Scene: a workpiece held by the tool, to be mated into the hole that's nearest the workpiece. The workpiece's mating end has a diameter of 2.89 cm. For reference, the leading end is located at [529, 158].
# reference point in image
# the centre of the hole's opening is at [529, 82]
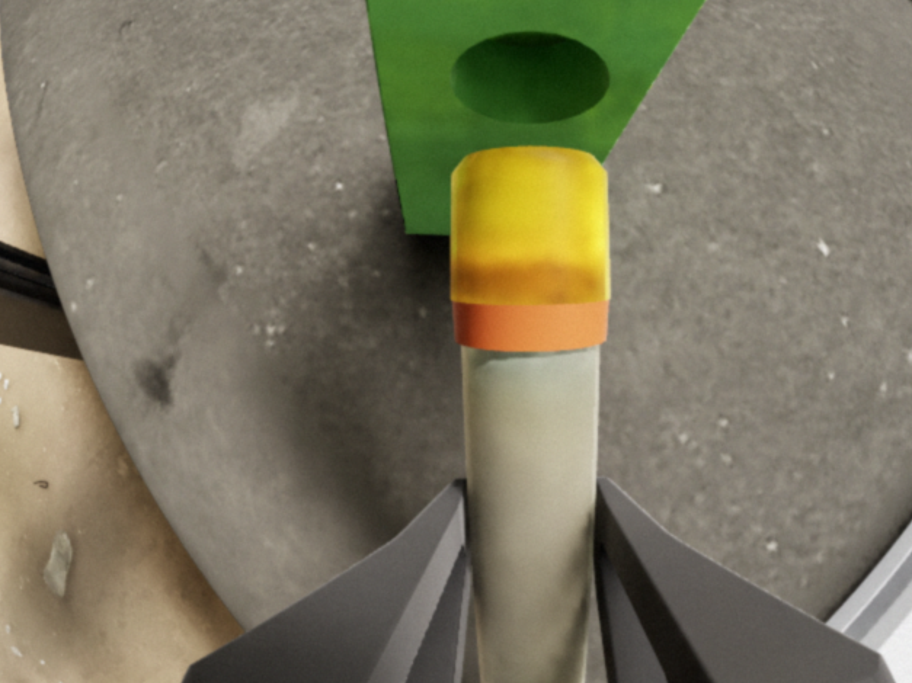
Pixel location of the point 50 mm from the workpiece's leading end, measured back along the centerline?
[531, 425]
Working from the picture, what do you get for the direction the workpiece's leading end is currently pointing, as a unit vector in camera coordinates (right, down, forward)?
[-0.01, -0.99, -0.16]
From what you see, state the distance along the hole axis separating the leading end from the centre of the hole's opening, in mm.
15 mm
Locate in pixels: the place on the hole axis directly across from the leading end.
[529, 150]
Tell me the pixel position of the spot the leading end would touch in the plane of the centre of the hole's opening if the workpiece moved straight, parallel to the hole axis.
[529, 92]
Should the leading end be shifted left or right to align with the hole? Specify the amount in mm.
0 mm
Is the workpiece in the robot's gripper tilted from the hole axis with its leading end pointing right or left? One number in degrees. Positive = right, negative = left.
-1
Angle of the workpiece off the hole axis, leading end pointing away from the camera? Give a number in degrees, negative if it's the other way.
-18
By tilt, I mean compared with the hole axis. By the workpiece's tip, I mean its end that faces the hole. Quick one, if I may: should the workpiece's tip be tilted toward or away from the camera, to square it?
Away
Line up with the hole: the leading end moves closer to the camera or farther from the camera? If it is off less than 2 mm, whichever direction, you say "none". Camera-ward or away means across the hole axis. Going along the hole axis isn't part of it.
Closer
